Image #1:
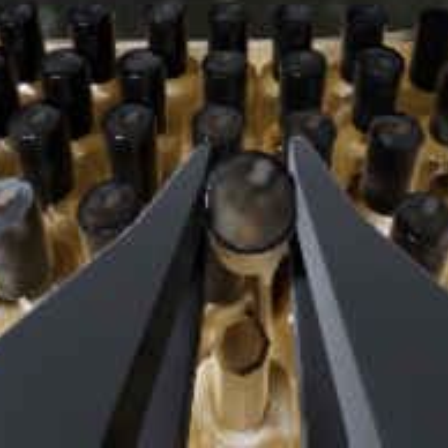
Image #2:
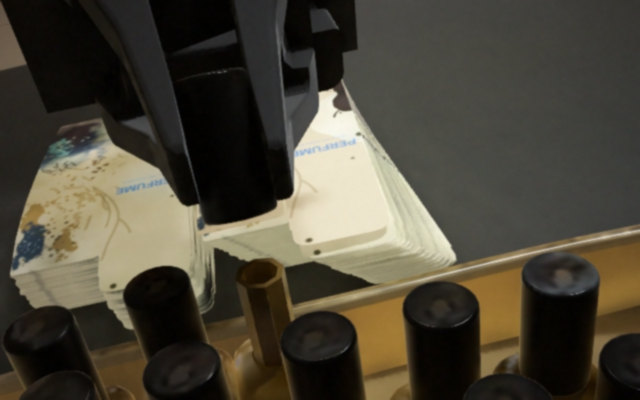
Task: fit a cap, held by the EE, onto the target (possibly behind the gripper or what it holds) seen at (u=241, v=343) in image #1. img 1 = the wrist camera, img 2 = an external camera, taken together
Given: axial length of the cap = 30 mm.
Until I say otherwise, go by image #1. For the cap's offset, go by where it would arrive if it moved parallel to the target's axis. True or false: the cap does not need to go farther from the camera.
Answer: True
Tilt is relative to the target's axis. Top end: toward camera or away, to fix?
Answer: away
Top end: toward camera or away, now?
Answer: toward
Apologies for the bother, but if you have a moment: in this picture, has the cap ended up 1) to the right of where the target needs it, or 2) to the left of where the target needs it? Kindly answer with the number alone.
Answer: 1
